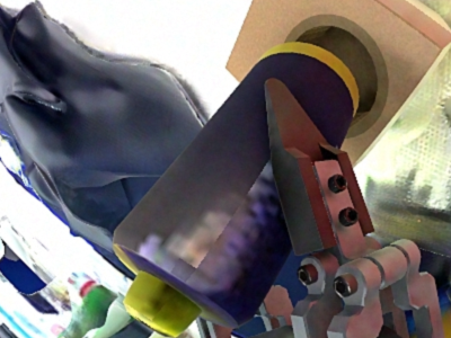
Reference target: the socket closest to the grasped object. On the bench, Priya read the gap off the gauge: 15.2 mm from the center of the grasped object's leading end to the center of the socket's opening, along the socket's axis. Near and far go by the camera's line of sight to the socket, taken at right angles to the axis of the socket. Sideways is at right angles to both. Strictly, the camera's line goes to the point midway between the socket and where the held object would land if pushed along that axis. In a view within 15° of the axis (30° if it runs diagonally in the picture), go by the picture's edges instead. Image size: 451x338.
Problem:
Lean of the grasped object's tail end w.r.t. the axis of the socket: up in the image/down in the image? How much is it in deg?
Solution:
22° down
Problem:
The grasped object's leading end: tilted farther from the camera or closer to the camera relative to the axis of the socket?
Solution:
farther
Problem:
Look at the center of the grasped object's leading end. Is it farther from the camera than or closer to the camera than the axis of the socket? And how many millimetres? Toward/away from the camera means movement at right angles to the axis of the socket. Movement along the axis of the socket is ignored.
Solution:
5.4 mm farther
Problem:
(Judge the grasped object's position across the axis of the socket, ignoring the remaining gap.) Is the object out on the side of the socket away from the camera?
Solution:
Yes
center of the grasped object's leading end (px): (304, 91)
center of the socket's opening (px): (328, 78)
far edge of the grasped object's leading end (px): (266, 109)
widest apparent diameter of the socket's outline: 106 px
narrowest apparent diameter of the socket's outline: 88 px
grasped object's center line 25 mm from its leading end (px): (285, 123)
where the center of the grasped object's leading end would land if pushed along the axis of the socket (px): (321, 83)
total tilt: 23°
